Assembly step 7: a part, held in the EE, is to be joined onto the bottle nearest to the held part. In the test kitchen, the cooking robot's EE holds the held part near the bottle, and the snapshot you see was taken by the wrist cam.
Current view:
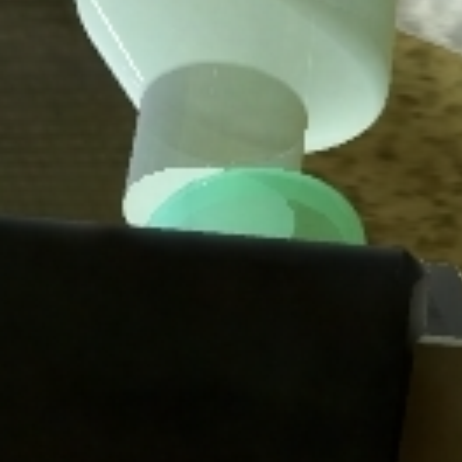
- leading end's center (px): (249, 252)
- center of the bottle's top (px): (208, 216)
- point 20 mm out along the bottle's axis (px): (182, 388)
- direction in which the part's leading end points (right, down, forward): [0.03, -0.69, 0.73]
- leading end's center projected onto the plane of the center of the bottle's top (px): (255, 206)
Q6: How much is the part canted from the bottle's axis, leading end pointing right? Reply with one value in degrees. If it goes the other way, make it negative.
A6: -10
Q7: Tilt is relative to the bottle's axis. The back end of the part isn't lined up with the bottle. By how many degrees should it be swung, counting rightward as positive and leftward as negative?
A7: -10°
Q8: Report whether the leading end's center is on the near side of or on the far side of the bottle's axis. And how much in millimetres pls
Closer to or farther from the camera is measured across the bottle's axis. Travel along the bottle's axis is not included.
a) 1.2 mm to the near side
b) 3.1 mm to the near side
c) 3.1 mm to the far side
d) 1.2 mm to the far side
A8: b
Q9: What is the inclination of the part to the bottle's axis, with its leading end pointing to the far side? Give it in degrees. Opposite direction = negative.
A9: 16
